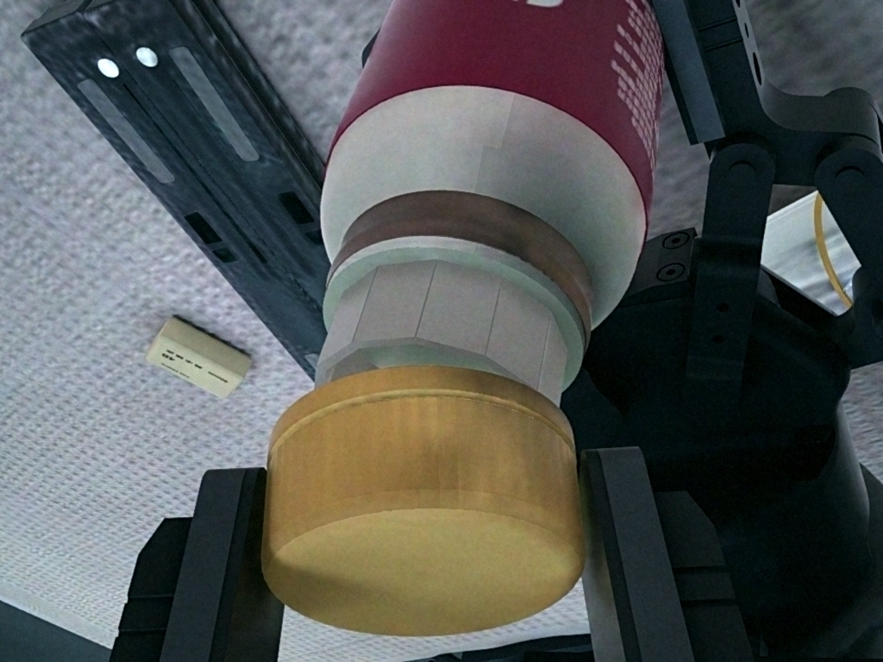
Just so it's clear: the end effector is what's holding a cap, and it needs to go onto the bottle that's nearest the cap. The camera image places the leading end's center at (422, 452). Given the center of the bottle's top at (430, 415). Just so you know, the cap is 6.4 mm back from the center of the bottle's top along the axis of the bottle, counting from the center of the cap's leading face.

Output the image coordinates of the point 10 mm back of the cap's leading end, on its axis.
(423, 521)

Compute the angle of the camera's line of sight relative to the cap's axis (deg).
60

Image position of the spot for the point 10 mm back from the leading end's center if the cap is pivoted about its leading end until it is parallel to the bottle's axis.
(404, 519)

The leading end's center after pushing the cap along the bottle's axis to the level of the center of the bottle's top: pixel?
(432, 412)

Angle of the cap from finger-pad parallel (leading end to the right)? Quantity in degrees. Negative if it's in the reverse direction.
0

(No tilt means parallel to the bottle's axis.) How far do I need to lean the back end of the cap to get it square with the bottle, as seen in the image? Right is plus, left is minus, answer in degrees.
-14°

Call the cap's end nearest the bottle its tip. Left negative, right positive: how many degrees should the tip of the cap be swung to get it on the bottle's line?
14°

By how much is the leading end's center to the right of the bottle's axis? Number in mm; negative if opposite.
0

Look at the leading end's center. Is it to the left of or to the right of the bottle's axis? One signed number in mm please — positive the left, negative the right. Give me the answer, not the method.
0

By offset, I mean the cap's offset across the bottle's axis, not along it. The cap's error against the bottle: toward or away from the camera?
Toward

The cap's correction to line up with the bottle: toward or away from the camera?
Away
